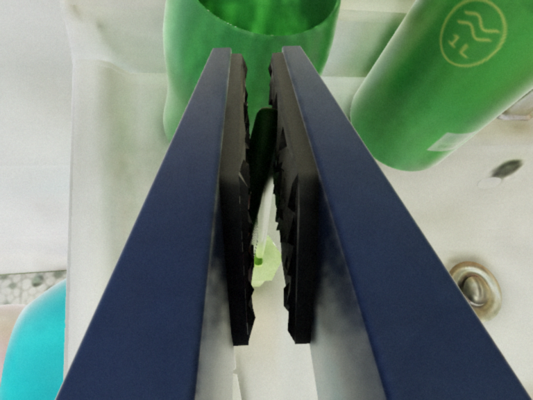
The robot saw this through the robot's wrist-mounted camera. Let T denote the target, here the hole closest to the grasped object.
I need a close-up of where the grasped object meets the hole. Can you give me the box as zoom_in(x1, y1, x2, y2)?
zoom_in(210, 200, 310, 300)
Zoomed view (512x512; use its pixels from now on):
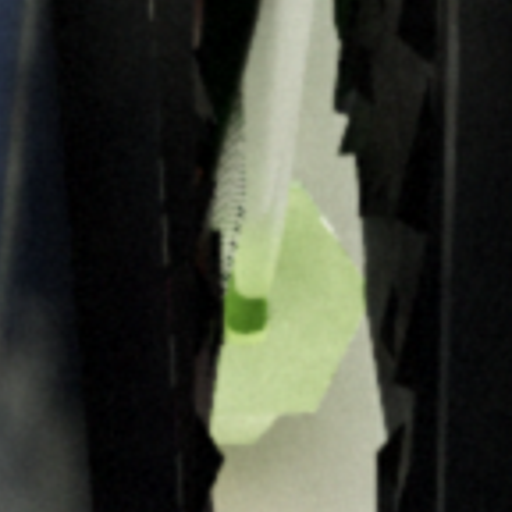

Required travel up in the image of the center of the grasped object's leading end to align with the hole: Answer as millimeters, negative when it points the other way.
-5.0

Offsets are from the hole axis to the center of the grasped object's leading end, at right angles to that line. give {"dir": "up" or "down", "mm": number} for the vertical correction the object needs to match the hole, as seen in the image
{"dir": "down", "mm": 5.0}

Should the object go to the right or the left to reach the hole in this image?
The left

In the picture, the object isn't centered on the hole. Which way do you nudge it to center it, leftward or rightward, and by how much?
Leftward, 1.7 mm

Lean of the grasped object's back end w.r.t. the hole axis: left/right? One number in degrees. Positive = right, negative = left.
0

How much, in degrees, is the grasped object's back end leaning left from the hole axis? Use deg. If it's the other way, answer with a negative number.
0

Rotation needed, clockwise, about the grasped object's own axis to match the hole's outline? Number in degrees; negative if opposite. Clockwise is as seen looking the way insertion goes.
-17

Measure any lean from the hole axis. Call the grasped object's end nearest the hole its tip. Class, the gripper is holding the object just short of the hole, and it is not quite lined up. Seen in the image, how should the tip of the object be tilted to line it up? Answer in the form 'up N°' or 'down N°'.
up 9°

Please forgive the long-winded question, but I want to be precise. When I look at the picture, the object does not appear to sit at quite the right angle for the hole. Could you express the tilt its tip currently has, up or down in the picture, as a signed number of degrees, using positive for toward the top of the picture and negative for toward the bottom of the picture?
-9°
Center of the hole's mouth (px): (244, 303)
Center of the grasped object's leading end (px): (258, 262)
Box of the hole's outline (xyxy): [220, 261, 268, 345]
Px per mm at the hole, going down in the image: 8.3
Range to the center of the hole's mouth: 27.6 cm

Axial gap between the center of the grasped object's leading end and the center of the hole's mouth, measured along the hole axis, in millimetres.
Can't tell exactly when looking along the axis: about 0 to 23 mm. A look from the side would help.
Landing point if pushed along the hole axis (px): (258, 262)
